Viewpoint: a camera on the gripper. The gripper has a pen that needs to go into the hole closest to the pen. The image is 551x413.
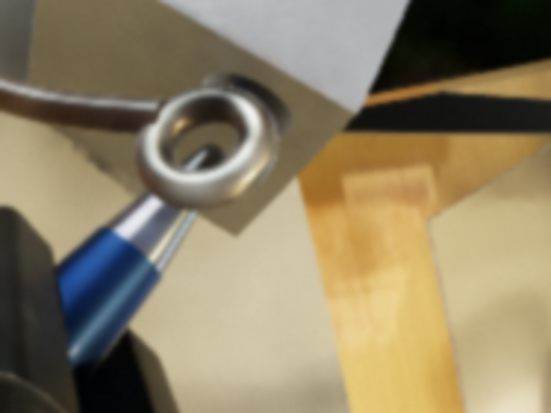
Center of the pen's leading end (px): (217, 150)
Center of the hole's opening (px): (247, 105)
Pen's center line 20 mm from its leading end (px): (100, 288)
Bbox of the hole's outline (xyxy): [202, 72, 292, 136]
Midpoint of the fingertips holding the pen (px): (16, 336)
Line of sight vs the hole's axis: 61°
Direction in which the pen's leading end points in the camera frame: [0.63, -0.67, 0.39]
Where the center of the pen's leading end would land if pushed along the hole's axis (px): (227, 133)
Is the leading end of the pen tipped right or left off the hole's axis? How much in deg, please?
Right, 10°
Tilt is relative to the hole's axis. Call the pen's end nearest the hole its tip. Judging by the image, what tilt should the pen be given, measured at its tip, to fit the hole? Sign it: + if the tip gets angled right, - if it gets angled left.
-10°
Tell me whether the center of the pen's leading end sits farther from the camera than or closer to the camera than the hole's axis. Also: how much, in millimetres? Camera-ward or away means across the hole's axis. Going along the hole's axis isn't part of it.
Farther, 7.9 mm
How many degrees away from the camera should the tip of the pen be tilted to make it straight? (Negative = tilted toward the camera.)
3°
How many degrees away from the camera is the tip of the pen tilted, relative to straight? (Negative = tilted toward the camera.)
-3°
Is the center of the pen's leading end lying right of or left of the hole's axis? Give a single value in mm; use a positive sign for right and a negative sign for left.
-0.4
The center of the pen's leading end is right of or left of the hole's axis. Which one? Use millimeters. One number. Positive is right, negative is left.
-0.4
